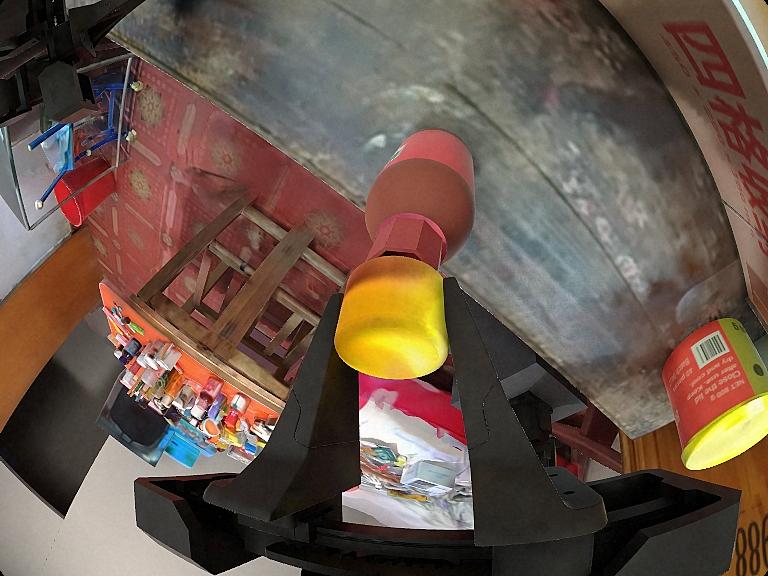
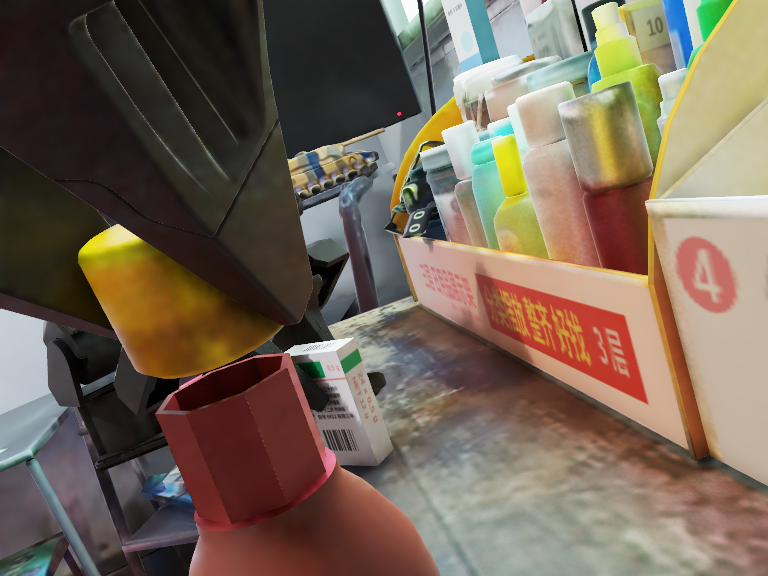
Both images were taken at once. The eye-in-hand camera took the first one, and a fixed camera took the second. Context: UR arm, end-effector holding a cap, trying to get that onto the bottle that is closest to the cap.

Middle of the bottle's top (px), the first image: [400, 279]
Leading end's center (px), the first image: [397, 289]
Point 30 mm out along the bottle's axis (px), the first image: [381, 338]
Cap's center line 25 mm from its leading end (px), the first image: [391, 351]
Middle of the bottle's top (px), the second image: [225, 381]
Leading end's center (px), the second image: [220, 335]
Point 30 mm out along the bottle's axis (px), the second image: [169, 241]
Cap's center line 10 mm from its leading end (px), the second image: [200, 292]
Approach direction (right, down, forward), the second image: [0.31, 0.93, 0.19]
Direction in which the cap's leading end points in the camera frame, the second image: [0.30, 0.88, 0.36]
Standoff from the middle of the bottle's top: 9.0 mm
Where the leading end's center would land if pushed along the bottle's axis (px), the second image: [236, 376]
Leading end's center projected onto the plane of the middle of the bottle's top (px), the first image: [401, 273]
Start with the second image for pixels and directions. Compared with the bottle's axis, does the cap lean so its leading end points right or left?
Right
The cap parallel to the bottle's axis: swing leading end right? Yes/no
No
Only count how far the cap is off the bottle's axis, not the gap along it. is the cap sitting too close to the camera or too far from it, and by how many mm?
too far from the camera, 0.8 mm
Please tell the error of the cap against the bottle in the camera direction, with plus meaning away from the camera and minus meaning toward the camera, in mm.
+0.8 mm
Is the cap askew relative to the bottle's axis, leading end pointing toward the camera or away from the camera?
Away
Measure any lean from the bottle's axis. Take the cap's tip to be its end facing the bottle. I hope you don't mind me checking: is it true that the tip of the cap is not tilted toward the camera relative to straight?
Yes
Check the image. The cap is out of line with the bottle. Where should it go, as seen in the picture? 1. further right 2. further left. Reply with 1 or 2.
2
